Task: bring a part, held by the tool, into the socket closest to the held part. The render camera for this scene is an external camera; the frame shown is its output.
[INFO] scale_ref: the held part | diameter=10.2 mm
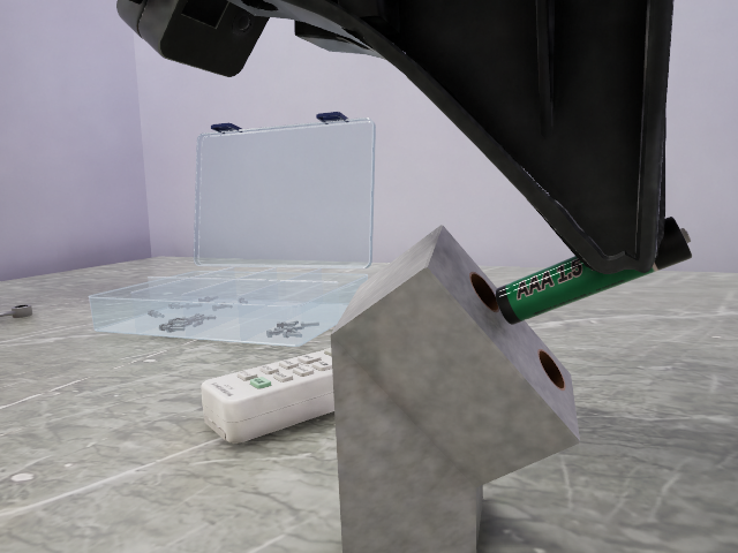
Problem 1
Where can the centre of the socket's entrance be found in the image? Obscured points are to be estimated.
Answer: [484, 291]

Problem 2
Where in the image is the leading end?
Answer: [502, 307]

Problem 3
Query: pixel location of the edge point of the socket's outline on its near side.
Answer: [478, 295]

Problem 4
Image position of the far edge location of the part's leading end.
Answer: [507, 303]

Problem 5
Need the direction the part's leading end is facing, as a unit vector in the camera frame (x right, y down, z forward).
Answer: [-0.80, 0.39, 0.46]

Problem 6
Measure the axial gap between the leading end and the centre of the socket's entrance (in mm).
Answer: 3.2

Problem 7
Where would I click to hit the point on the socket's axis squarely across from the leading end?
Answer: [494, 285]

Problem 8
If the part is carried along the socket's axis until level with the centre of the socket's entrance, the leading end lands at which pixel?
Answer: [492, 313]

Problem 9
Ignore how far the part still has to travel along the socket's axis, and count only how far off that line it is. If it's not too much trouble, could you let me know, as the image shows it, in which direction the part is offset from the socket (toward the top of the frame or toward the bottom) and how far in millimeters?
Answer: Toward the bottom of the frame, 5.9 mm

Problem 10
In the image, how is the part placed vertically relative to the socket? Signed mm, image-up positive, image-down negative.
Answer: -5.9 mm

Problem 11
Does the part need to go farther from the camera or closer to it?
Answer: Farther from the camera, by 4.2 mm.

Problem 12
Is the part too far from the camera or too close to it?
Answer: Too close to the camera, by 4.2 mm.

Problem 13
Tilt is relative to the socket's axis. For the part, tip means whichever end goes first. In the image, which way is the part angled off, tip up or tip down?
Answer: Tip up

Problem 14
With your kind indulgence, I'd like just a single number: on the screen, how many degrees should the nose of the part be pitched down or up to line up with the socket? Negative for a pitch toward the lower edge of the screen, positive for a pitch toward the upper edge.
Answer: -10°
